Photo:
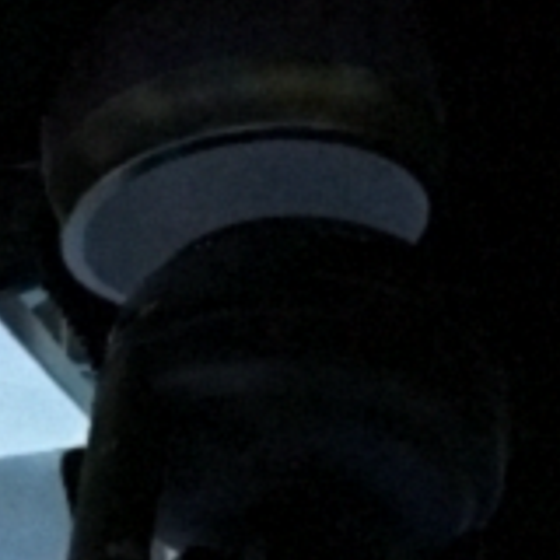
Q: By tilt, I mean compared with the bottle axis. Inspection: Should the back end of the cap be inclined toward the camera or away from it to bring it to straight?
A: The back end should be inclined 21° away from the camera.
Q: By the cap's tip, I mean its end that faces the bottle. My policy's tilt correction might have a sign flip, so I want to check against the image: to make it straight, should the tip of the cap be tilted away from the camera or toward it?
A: The tip should be tilted toward the camera.
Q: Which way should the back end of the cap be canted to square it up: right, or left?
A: It should be canted right.
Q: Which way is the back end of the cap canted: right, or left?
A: It's canted left.
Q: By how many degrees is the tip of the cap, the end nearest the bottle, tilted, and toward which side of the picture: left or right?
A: 11° to the right
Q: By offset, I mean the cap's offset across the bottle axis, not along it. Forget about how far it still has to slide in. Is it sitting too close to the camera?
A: No
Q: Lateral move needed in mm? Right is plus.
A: -7.4 mm
